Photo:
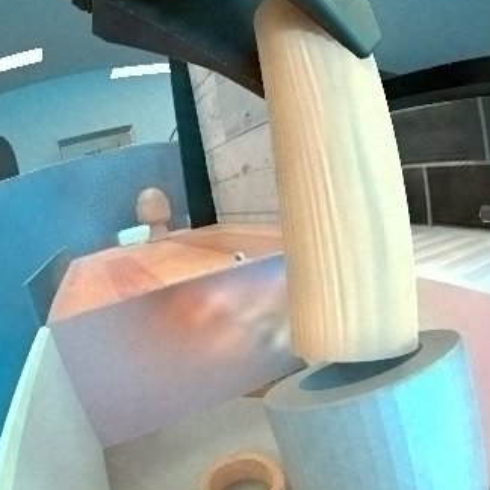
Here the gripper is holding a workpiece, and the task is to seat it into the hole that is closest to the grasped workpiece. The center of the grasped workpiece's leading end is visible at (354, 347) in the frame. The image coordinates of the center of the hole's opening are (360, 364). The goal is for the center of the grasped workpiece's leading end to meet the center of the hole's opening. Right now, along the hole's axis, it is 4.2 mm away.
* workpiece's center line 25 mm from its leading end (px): (346, 238)
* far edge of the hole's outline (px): (357, 353)
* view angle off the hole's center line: 78 degrees
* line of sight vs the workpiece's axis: 79 degrees
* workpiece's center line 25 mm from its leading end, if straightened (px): (318, 245)
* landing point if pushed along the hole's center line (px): (360, 364)

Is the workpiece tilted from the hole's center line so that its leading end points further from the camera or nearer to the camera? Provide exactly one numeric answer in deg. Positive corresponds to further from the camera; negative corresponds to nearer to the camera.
3

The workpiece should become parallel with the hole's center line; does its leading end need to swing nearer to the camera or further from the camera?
nearer

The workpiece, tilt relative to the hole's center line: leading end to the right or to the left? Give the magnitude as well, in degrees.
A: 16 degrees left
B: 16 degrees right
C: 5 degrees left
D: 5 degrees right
A

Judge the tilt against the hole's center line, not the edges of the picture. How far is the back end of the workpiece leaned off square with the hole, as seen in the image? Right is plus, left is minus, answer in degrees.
16°

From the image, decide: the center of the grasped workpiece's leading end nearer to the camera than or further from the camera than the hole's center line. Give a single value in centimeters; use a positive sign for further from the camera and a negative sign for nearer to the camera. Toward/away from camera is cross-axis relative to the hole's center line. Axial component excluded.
0.03
